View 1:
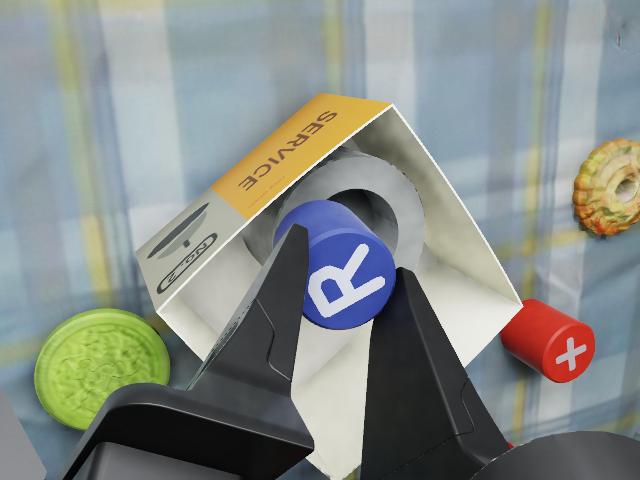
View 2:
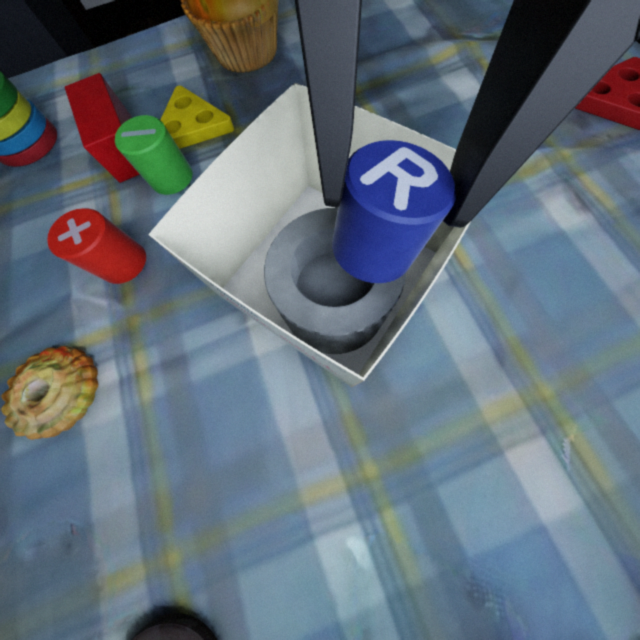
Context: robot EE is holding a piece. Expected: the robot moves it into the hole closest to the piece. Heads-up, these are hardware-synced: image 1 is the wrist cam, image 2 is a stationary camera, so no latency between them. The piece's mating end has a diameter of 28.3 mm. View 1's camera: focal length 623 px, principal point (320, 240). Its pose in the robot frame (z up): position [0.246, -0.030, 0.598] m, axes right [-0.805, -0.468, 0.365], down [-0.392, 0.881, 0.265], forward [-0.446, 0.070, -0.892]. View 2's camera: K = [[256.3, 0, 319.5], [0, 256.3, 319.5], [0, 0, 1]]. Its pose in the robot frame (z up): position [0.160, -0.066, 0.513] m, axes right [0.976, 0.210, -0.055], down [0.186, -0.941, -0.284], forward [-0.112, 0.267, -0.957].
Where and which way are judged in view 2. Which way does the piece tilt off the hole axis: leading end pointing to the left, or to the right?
Left

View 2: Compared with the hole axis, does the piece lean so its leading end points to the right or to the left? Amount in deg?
Left, 6.6°

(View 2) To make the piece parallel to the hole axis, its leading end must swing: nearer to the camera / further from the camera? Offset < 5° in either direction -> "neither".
Further

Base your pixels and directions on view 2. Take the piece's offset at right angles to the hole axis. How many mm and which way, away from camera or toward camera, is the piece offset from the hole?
4.9 mm away from the camera.

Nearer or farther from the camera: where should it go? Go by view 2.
nearer

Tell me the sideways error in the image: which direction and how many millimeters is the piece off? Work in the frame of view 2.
Right, 12.7 mm

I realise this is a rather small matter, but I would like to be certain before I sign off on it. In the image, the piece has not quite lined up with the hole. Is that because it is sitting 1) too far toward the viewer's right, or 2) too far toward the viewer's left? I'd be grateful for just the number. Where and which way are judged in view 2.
1
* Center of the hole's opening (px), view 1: (352, 239)
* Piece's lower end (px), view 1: (319, 244)
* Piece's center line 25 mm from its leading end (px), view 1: (340, 276)
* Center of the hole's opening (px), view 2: (333, 265)
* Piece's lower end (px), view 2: (371, 249)
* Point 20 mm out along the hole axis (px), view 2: (333, 232)
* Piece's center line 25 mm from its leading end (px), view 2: (397, 188)
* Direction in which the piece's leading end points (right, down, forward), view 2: [-0.07, 0.37, 0.93]
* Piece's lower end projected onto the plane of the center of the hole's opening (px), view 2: (369, 257)
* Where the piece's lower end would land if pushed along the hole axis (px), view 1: (312, 239)
